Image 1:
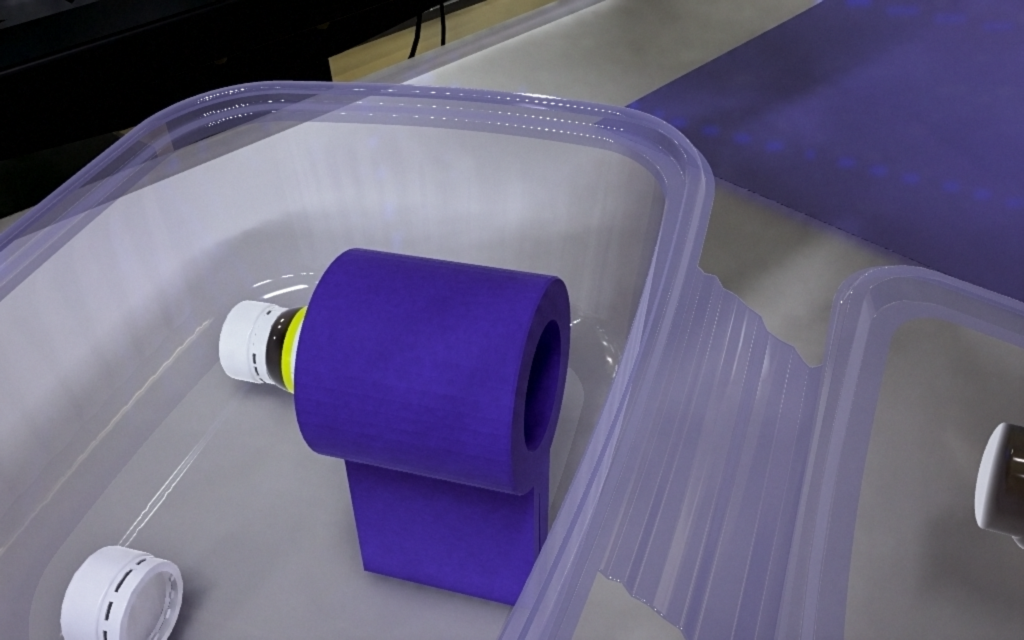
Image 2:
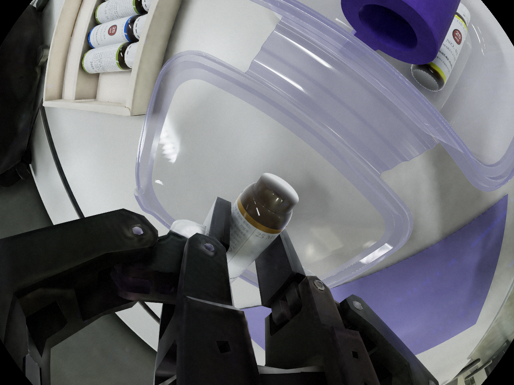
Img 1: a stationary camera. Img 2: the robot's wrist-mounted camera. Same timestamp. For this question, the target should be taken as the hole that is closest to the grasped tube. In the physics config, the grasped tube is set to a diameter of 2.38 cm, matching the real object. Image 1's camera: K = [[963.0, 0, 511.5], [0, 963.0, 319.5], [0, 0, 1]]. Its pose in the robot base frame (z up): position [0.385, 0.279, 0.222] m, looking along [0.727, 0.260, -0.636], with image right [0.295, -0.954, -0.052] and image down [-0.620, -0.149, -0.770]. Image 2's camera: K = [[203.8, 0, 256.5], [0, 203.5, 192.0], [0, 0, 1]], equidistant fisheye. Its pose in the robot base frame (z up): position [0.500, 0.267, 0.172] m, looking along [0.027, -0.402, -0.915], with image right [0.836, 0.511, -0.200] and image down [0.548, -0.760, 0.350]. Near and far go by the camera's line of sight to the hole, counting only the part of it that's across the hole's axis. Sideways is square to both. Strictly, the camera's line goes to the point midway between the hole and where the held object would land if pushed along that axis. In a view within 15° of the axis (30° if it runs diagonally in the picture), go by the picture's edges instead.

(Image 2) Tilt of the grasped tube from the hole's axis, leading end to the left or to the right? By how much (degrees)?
1 degree right

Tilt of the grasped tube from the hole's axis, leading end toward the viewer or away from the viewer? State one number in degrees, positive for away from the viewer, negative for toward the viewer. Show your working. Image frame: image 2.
Leading end at (280, 187)
30 mm back along its center line: (244, 234)
If it were straight, that would be at (243, 237)
The difference has a component of 3.0 px away from the viewer
At about 1.25 px/mm, that's 3.0 / 1.25 = 2.4 mm
Its back end leans asin(2.4 / 30) = 5° that way, so its leading end points toward the viewer
Answer: -5

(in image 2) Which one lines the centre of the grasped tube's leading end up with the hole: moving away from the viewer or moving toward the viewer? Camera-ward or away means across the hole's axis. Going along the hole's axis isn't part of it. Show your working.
Image 2: leading end at (280, 187), hole at (387, 28)
Image 1: leading end at (993, 475), hole at (543, 385)
Let g be the gap along the axis, d the offset away from image 2's camera, and s the offset to the right in image 2
s ≈ 0.2 mm
In image 2 it looks 65.2 mm out along the axis: 0.82 g + 0.57 d = 65.2
In image 1 it looks 1.8 mm across the axis (down is positive): 0.62 d - 0.78 s = 1.8
Solving: g = 77.3 mm, d = 3.2 mm
Answer: toward
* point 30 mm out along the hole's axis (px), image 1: (707, 414)
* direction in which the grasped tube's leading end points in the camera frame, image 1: [-0.95, -0.22, 0.22]
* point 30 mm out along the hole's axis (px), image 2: (350, 84)
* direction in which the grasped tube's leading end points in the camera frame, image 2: [0.51, -0.72, -0.48]
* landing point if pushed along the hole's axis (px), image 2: (385, 32)
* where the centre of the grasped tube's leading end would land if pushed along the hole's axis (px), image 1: (544, 396)
